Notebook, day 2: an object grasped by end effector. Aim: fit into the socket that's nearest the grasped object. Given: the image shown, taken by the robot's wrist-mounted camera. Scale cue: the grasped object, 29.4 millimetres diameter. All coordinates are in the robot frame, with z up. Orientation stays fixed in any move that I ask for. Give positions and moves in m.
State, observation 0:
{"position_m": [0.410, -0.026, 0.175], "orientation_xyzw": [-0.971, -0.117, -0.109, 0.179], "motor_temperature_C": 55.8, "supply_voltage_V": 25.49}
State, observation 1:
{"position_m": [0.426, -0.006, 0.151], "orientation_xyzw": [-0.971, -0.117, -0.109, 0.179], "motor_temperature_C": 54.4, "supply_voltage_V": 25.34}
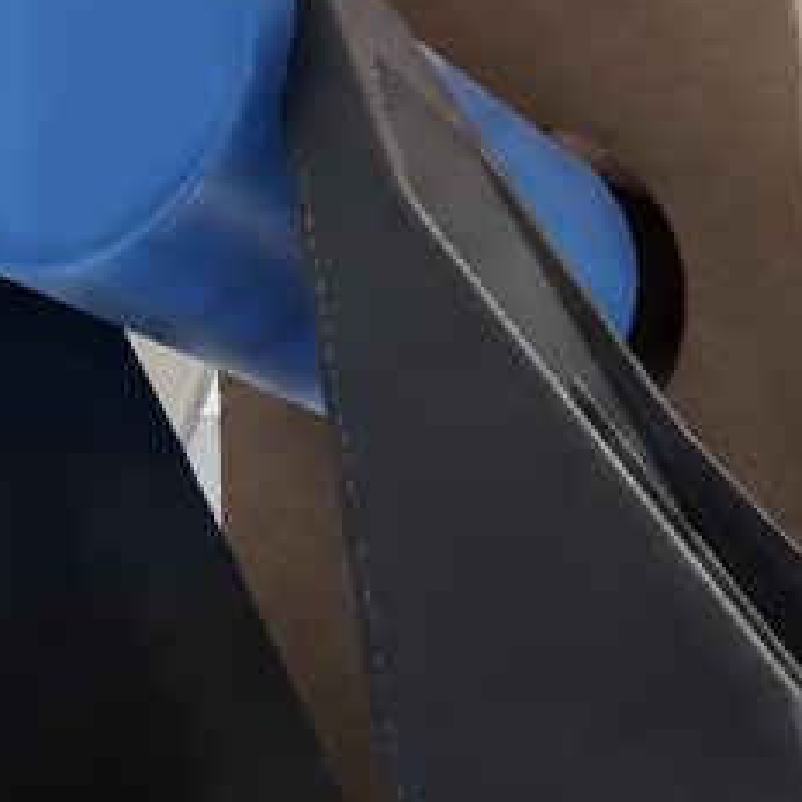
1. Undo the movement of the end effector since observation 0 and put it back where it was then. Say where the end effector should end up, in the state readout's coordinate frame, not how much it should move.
[0.410, -0.026, 0.175]

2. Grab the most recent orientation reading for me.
[-0.971, -0.117, -0.109, 0.179]
